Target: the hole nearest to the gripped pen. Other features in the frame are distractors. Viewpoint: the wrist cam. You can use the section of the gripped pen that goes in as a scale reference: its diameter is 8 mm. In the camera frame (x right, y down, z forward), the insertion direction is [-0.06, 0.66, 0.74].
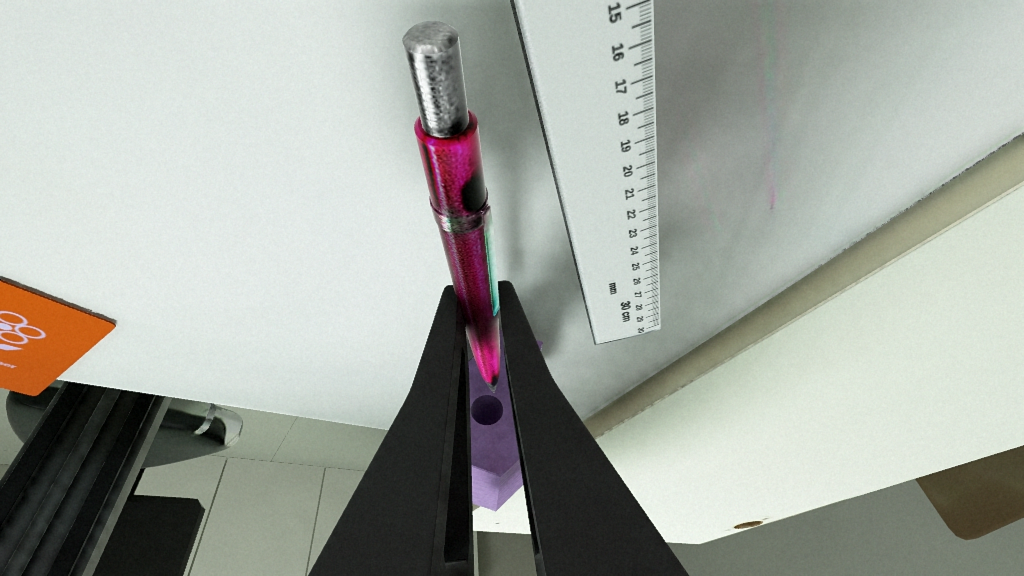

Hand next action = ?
Tilt the gripped pen's rear end 4° right and 12° away from the camera, pivoting on its leading end. Move the gripped pen 2 mm left and 5 mm toward the camera. Then push it straight in.
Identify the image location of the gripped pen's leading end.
x=493, y=391
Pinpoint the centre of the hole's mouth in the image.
x=486, y=409
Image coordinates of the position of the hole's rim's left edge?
x=470, y=408
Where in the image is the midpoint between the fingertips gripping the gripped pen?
x=479, y=293
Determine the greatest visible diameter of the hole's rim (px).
32 px
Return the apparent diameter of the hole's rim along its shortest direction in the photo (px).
30 px
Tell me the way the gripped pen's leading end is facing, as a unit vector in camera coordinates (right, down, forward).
[0.02, 0.50, 0.86]
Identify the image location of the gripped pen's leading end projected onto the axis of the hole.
x=487, y=401
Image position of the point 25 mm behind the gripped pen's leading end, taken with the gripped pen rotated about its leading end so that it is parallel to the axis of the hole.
x=496, y=358
